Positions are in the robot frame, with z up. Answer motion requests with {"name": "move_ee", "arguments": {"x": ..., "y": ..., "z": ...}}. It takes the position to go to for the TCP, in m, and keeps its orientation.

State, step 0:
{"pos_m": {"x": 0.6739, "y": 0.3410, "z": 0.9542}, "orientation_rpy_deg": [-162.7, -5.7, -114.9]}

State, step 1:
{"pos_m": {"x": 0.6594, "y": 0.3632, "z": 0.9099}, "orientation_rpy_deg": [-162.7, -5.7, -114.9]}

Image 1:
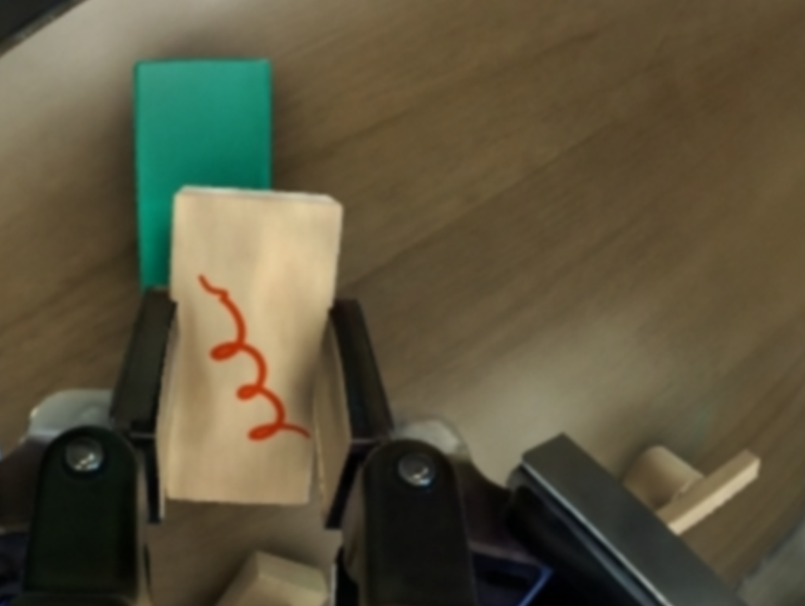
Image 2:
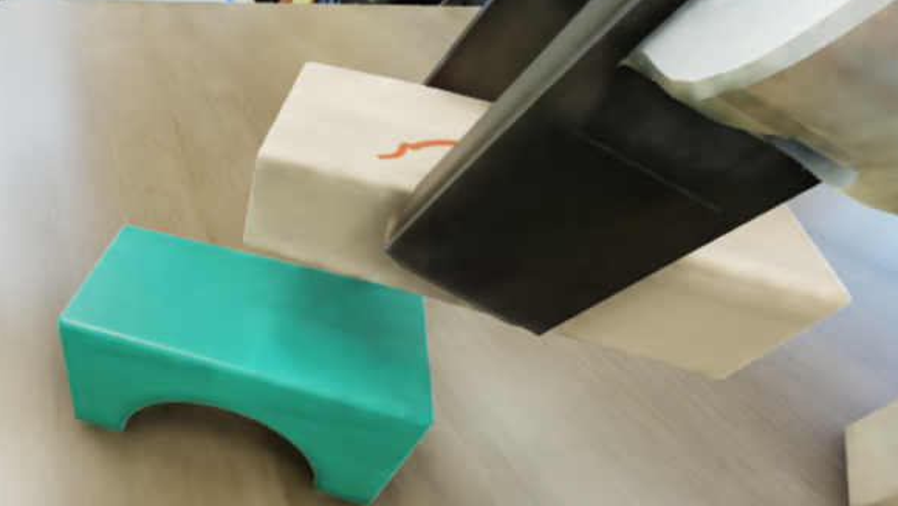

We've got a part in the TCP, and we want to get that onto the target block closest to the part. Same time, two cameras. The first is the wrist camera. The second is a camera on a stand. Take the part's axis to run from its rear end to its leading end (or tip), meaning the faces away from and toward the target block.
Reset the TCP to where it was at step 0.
{"name": "move_ee", "arguments": {"x": 0.6739, "y": 0.3410, "z": 0.9542}}

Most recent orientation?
[-162.7, -5.7, -114.9]
